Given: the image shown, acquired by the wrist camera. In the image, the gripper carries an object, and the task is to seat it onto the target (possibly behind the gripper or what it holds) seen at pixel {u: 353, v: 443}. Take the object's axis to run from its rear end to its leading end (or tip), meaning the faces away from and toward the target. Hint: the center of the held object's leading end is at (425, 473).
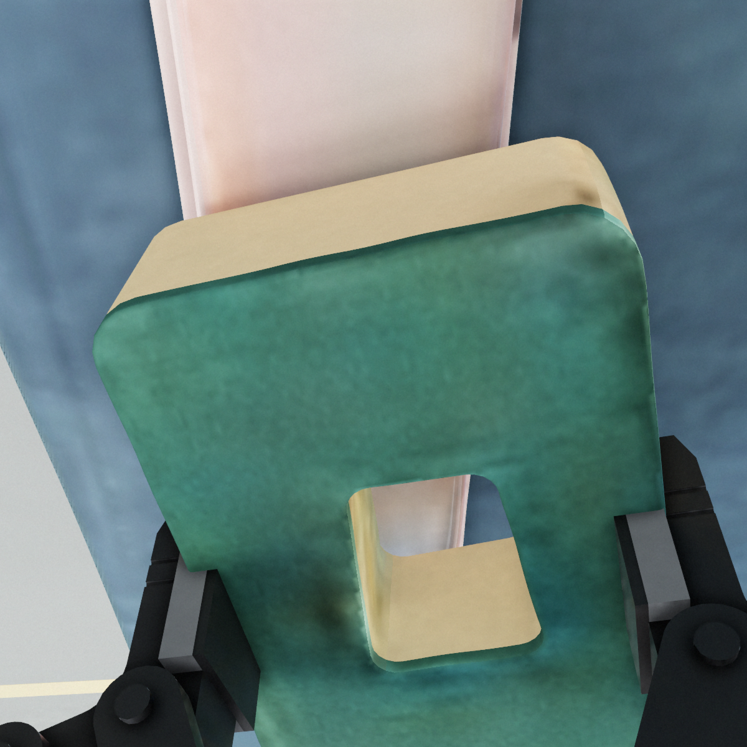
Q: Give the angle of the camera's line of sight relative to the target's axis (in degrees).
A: 45°
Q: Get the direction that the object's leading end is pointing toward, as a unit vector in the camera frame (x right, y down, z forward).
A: [0.07, -0.55, 0.84]
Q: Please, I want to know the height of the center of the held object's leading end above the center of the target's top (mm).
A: 12.8 mm
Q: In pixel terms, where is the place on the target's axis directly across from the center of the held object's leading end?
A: (358, 495)
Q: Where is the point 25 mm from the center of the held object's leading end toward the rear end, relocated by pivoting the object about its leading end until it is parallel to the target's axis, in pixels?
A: (444, 593)
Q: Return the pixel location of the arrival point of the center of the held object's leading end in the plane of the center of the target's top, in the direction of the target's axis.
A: (416, 421)
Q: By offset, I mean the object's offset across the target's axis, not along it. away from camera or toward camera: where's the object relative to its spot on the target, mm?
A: toward camera, 3.6 mm
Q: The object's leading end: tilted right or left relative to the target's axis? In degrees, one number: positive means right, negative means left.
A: 6
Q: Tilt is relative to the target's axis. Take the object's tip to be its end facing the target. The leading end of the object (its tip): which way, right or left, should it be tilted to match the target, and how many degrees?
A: Left, 6°
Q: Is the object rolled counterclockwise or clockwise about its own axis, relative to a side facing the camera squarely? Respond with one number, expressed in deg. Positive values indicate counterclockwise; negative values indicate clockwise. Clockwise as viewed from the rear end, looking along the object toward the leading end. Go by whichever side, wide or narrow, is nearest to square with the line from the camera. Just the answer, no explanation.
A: 12
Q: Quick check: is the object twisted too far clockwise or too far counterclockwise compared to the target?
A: counterclockwise
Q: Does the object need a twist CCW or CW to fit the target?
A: It needs a 14° twist CW.
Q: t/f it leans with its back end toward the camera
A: true
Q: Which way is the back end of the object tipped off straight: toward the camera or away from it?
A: The back end is tipped toward the camera.
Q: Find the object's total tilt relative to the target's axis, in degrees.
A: 12°
